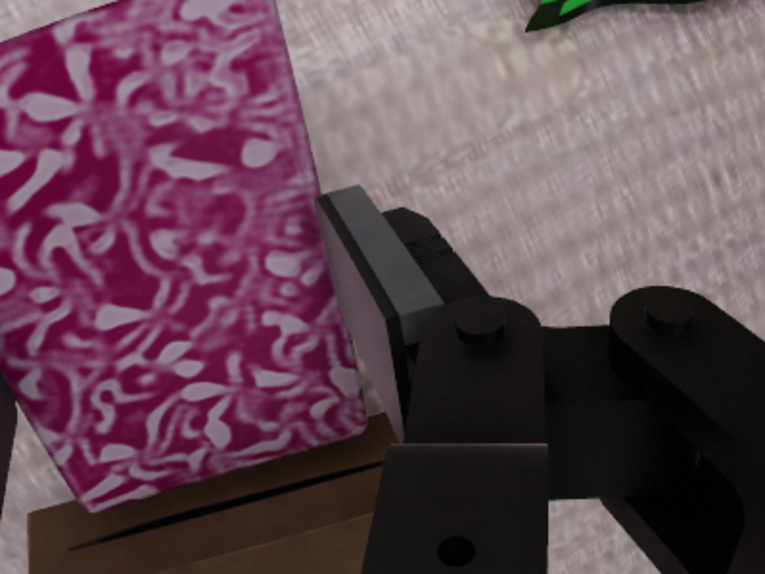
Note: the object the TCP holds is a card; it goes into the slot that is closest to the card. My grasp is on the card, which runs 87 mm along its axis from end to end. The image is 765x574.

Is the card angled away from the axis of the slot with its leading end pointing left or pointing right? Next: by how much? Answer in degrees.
Right, 1°

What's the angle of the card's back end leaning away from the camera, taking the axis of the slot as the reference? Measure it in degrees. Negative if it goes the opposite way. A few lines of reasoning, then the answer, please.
If it were straight, the card would be seen about 38° from end-on
It's seen about 44° from end-on
Its back end leans 44 - 38 = 6° farther from the camera, so its leading end points closer to the camera
Answer: 6

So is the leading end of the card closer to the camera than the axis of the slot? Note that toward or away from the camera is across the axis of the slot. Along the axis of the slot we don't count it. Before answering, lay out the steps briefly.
Leading end at (226,474), slot at (237,501)
Gap along the axis ≈ 6.3 mm
Pushed straight in, it lands at (233,492)
Its miss has a component of 10.1 px farther from the camera
Scale that way ≈ 4.13 px/mm
Offset = 10.1 / 4.13 = 2.4 mm
Answer: No
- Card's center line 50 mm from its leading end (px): (138,256)
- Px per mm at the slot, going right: 5.1
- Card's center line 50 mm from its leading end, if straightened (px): (148,271)
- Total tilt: 6°
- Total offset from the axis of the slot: 2.4 mm
